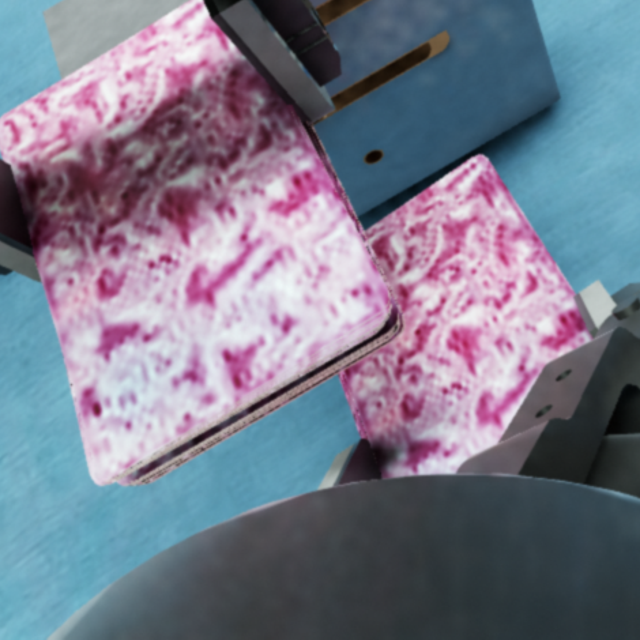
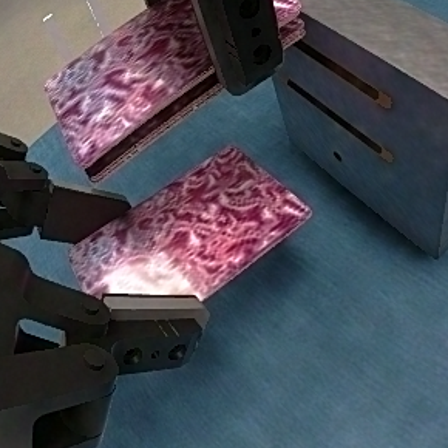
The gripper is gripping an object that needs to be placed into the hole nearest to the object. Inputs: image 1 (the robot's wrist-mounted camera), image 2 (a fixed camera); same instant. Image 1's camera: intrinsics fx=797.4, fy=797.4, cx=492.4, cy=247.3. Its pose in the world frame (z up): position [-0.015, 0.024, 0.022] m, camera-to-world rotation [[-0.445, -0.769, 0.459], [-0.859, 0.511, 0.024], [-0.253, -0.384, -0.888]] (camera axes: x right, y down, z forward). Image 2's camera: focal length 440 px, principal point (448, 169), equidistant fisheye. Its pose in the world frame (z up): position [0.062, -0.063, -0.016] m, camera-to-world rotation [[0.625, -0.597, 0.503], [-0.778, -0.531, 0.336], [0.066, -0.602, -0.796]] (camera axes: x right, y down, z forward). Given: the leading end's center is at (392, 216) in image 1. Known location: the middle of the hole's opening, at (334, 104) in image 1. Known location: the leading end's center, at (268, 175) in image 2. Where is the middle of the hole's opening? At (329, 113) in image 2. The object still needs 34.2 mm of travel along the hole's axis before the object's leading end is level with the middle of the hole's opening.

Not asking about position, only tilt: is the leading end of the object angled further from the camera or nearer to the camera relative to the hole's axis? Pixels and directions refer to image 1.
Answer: Further
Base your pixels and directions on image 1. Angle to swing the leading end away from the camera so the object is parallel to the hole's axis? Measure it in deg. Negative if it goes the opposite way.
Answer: -9
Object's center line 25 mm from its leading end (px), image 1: (425, 285)
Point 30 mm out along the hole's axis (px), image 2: (272, 155)
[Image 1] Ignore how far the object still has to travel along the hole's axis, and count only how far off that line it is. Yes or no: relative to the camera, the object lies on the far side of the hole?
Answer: Yes
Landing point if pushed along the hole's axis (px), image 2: (331, 128)
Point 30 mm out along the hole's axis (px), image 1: (375, 185)
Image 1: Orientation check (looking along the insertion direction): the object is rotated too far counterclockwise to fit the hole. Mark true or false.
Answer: True
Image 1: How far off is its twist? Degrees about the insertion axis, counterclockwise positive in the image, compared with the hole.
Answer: +5
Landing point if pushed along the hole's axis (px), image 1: (346, 125)
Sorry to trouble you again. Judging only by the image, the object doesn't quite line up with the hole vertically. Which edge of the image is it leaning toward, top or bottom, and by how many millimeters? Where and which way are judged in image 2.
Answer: Bottom, 5.4 mm
